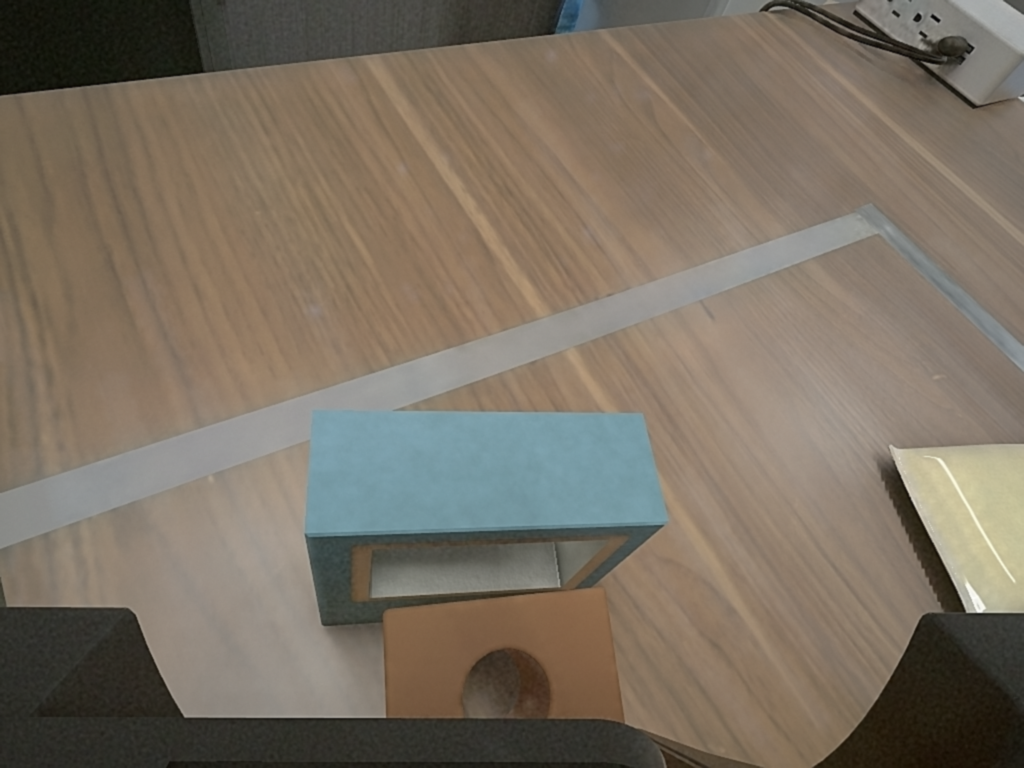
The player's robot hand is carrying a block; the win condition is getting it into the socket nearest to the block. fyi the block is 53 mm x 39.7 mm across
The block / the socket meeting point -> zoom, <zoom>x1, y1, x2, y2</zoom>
<zoom>280, 320, 710, 750</zoom>
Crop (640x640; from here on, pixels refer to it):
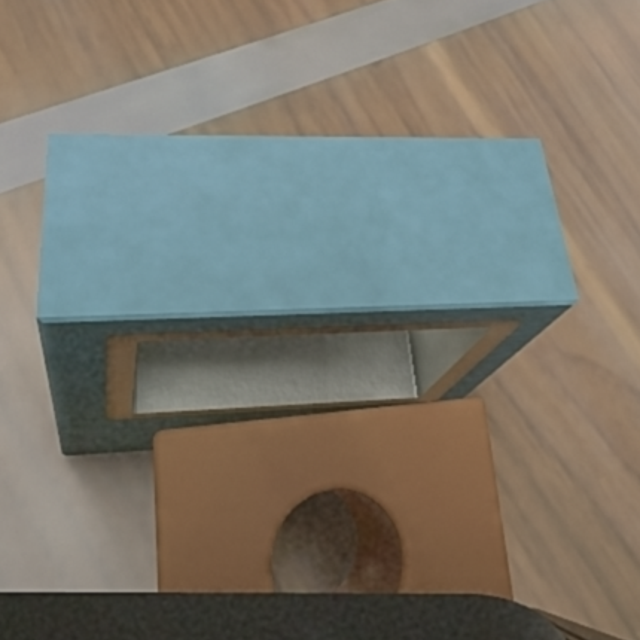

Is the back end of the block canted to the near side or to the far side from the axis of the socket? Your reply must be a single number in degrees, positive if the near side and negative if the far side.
-11.2

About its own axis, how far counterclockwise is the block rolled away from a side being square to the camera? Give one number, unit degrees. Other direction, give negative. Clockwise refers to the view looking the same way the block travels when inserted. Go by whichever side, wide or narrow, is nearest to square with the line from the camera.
-7.7

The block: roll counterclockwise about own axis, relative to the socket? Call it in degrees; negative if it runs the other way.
3.5

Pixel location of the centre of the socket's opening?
(299,373)

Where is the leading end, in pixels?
(308,417)

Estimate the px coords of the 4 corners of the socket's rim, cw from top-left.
(137,341), (492,327), (419,397), (131,413)

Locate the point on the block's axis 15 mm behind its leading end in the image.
(316,510)

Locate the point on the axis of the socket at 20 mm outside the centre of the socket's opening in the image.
(308,492)

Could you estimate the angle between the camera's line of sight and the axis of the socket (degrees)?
74.9°

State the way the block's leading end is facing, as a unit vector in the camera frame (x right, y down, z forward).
[-0.10, -0.93, 0.34]

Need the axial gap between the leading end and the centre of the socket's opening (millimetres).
7.7 mm

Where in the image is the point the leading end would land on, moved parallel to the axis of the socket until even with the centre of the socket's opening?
(304,373)
